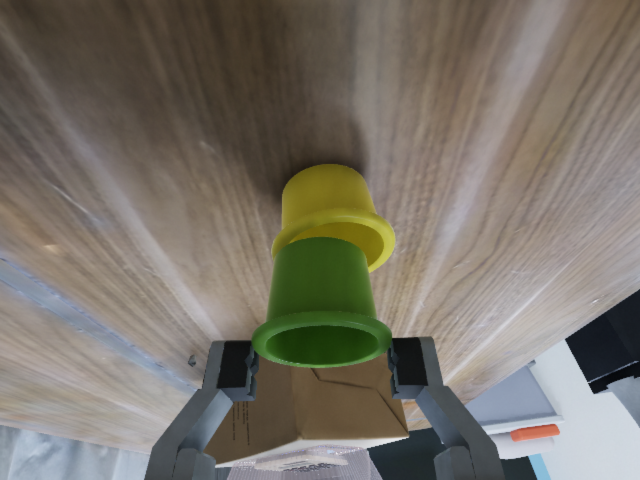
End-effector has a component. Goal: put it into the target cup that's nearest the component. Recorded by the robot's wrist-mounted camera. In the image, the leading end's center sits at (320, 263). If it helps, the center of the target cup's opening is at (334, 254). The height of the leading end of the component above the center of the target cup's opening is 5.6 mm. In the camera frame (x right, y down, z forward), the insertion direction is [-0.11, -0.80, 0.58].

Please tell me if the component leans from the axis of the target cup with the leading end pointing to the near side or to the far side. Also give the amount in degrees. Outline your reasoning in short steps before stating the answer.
Leading end at (320, 263)
30 mm back along its center line: (321, 331)
If it were straight, that would be at (329, 330)
The difference has a component of 0.3 px to the near side
At about 1.0 px/mm, that's 0.3 / 1.0 = 0.3 mm
Its back end leans asin(0.3 / 30) = 1° that way, so its leading end points to the far side
Answer: Far side, 1 degree
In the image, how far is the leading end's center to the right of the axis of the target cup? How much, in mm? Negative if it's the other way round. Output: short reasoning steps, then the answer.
Leading end at (320, 263), target cup at (334, 254)
Gap along the axis ≈ 5.6 mm
Pushed straight in, it lands at (318, 252)
Its miss has a component of 15.1 px left
Scale that way ≈ 2.28 px/mm
Offset = 15.1 / 2.28 = 6.6 mm
Answer: -6.6
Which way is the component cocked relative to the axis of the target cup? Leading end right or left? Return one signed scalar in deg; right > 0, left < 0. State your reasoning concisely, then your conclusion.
Leading end at (320, 263)
30 mm back along its center line: (321, 331)
If it were straight, that would be at (329, 330)
The difference has a component of 7.4 px left
At about 2.66 px/mm, that's 7.4 / 2.66 = 2.8 mm
Its back end leans asin(2.8 / 30) = 5° that way, so its leading end points right
Answer: 5
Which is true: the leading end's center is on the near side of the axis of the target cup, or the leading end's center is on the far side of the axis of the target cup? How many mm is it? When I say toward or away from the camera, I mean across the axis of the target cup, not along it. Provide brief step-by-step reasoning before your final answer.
Leading end at (320, 263), target cup at (334, 254)
Gap along the axis ≈ 5.6 mm
Pushed straight in, it lands at (318, 252)
Its miss has a component of 4.4 px to the near side
Scale that way ≈ 1.25 px/mm
Offset = 4.4 / 1.25 = 3.5 mm
Answer: Near side, 3.5 mm
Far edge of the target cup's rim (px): (337, 279)
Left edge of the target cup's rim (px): (284, 261)
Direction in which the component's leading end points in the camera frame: [-0.02, -0.81, 0.59]
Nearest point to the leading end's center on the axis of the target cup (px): (336, 265)
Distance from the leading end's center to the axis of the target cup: 7.5 mm
